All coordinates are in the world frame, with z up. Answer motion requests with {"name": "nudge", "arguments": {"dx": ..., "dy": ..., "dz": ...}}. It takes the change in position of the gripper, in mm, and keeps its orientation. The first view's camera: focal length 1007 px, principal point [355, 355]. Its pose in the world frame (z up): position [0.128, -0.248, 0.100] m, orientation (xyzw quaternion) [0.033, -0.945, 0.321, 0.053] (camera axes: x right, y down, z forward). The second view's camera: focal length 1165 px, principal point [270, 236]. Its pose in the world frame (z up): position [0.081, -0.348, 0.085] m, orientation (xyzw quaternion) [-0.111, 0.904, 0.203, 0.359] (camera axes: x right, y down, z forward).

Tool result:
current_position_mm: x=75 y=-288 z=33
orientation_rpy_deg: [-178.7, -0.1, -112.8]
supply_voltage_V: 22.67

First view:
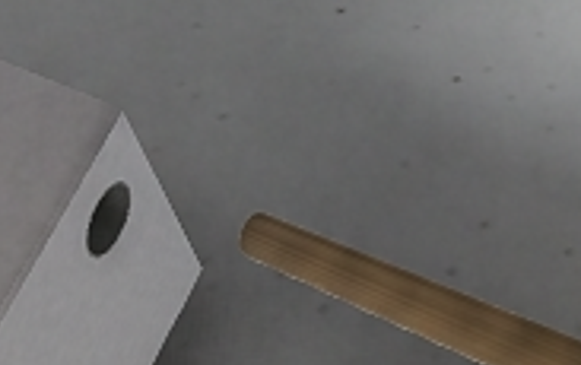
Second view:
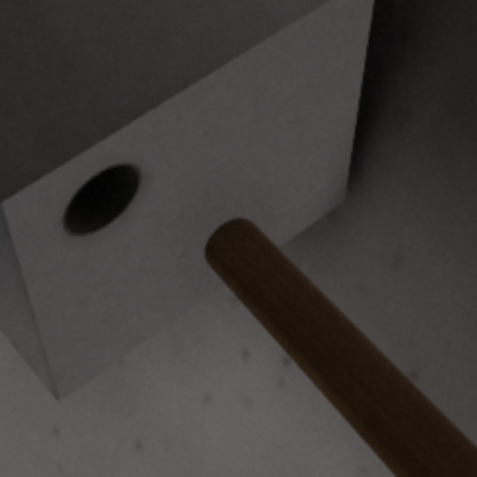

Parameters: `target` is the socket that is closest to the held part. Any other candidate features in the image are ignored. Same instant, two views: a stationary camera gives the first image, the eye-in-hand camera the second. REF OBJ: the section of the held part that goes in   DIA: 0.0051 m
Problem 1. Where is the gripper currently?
x=75 y=-288 z=33
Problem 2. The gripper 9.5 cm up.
{"name": "nudge", "arguments": {"dx": 0, "dy": 0, "dz": 95}}
